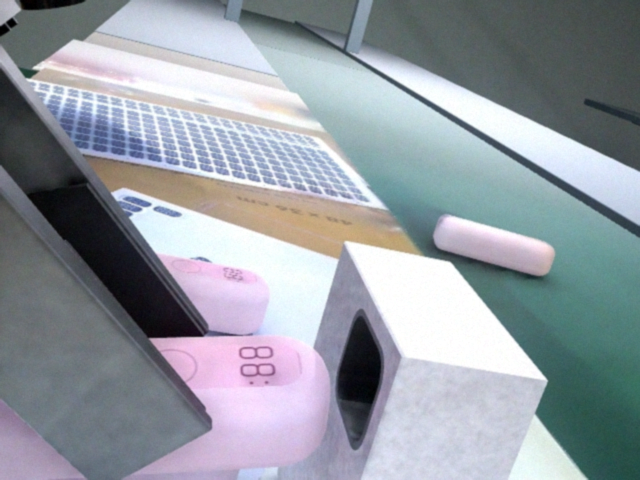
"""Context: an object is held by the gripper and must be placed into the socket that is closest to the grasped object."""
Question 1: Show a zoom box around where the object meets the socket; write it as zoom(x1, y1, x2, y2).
zoom(120, 220, 380, 480)
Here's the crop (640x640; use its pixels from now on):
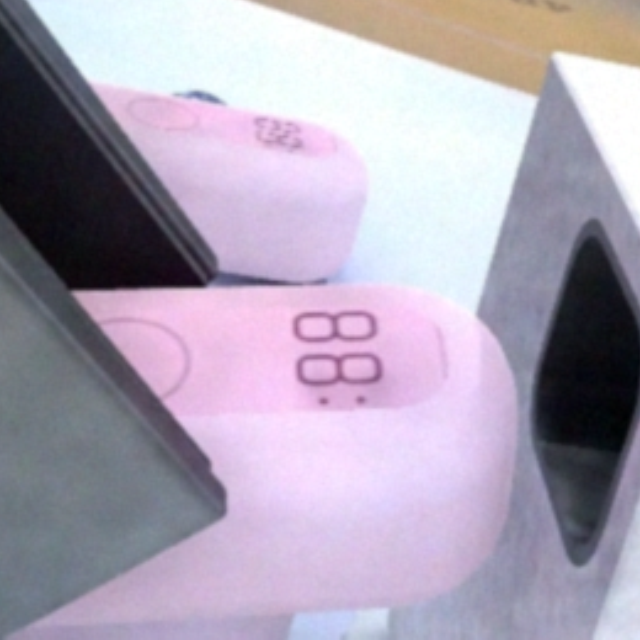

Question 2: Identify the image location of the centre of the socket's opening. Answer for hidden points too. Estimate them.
[584, 384]

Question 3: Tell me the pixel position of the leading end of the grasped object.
[510, 436]

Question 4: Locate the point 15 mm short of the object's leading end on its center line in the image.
[367, 441]

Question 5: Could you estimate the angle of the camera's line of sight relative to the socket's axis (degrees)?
72

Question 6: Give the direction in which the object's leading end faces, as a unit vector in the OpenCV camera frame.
[0.99, -0.01, 0.16]

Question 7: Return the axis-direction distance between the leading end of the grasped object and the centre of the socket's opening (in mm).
5.8

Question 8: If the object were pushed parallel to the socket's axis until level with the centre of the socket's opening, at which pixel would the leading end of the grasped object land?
[563, 443]

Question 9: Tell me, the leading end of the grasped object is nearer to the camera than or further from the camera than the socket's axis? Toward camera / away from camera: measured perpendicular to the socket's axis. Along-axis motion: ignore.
Further

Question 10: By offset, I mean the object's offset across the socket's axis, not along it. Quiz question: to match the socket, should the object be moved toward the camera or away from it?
Toward it

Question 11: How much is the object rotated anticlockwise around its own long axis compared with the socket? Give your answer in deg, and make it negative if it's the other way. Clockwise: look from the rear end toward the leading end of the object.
-13

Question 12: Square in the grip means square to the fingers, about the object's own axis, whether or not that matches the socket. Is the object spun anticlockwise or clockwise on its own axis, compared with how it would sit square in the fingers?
Clockwise

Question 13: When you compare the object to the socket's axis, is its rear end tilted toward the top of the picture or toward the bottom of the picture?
Down

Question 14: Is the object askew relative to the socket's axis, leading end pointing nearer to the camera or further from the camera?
Nearer
